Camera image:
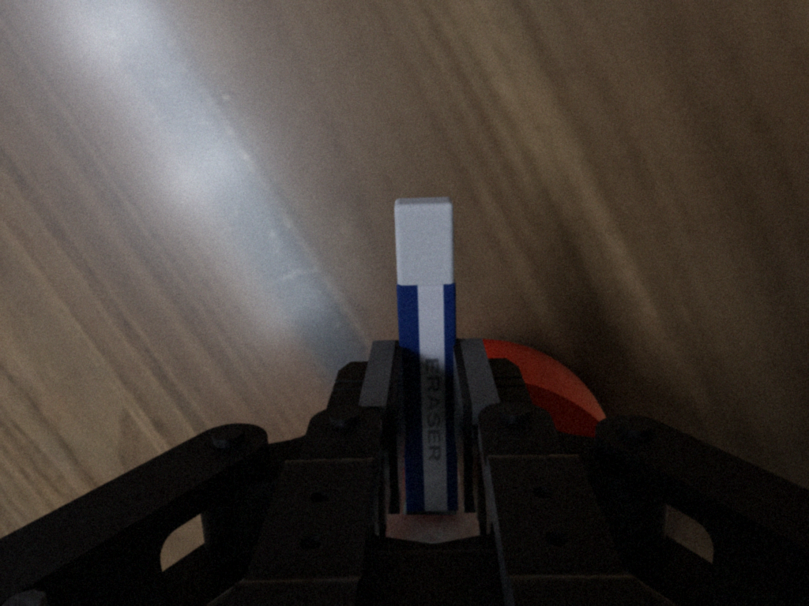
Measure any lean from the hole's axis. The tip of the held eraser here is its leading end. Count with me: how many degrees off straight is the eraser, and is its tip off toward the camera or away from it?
9 degrees, away from the camera.

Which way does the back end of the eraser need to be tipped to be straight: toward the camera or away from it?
The back end needs to be tipped away from the camera.

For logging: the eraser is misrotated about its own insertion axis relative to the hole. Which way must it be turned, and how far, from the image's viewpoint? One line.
clockwise 4 degrees

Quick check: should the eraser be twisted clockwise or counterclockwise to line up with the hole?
clockwise

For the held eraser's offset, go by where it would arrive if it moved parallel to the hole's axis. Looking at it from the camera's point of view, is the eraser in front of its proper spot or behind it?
front

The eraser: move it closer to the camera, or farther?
Farther
